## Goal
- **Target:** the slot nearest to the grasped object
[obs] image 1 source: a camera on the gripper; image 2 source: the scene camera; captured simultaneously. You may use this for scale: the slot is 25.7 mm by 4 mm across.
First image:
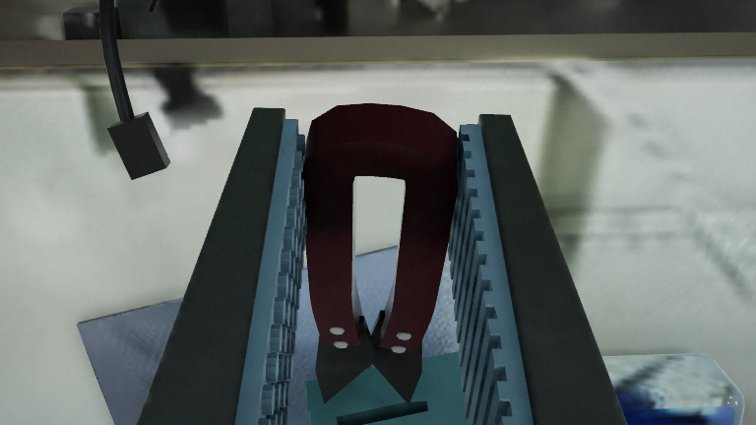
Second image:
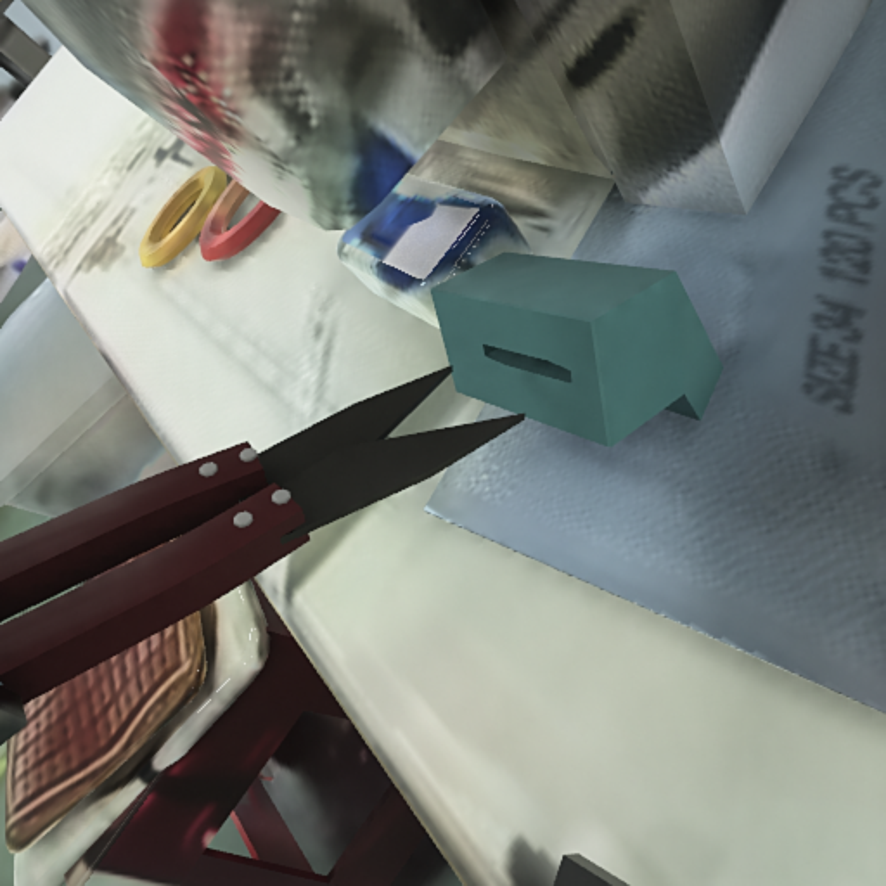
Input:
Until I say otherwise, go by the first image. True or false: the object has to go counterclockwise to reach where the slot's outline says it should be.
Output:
True.
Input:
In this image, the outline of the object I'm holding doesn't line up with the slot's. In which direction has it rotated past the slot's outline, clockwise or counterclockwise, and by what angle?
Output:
Clockwise, 10°.
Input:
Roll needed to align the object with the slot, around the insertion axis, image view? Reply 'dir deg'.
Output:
ccw 10
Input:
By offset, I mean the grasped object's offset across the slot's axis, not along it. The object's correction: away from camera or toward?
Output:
Away from the camera.
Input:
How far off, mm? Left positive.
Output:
3.8 mm
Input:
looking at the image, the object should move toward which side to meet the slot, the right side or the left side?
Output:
the right side
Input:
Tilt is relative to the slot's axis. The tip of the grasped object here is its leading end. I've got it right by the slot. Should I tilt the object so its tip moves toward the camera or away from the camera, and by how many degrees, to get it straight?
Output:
Tip toward the camera, 3°
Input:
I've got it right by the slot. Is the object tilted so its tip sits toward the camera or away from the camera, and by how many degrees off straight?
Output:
Tip away from the camera, 3°
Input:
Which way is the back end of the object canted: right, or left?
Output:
It's canted right.
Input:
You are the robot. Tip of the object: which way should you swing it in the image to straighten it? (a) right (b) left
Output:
a
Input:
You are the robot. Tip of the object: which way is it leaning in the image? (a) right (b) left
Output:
b
